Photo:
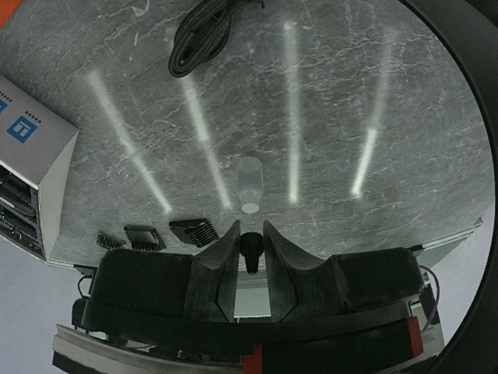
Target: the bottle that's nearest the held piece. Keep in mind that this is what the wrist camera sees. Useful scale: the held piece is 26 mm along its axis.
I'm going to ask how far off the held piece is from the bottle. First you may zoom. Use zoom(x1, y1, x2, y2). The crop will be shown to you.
zoom(160, 150, 290, 280)
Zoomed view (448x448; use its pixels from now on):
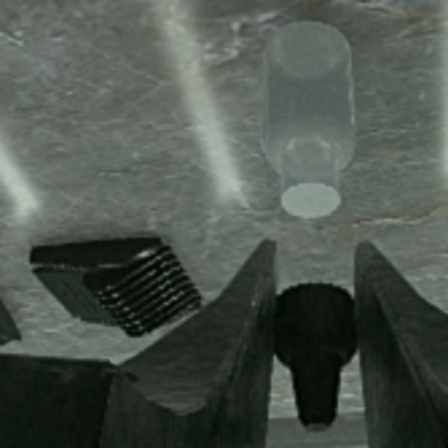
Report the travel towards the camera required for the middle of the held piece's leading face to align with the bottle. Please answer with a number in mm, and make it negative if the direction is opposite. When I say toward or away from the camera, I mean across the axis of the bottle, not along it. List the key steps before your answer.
Leading end at [314, 301], bottle at [310, 200]
Gap along the axis ≈ 18.3 mm
Pushed straight on, it lands at [312, 222]
Its miss has a component of 21.3 px away from the camera
Scale that way ≈ 2.89 px/mm
Offset = 21.3 / 2.89 = 7.4 mm
Final answer: 7.4
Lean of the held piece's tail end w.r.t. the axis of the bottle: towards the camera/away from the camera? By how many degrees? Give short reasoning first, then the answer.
Leading end at [314, 301]
20 mm back along its center line: [316, 399]
If it were straight, that would be at [316, 399]
The difference has a component of 0.1 px away from the camera
At about 2.0 px/mm, that's 0.1 / 2.0 = 0.0 mm
Its tail end leans asin(0.0 / 20) = 0° that way
Final answer: 0°
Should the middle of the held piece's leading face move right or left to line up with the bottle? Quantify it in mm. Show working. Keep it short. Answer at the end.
Leading end at [314, 301], bottle at [310, 200]
Gap along the axis ≈ 18.3 mm
Pushed straight on, it lands at [312, 222]
Its miss has a component of 1.4 px right
Scale that way ≈ 4.99 px/mm
Offset = 1.4 / 4.99 = 0.3 mm
Final answer: left, 0.3 mm
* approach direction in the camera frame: [-0.01, -0.75, 0.66]
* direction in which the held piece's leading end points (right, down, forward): [-0.02, -0.75, 0.66]
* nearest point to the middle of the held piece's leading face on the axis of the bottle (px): [312, 282]
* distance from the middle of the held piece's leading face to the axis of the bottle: 7.4 mm
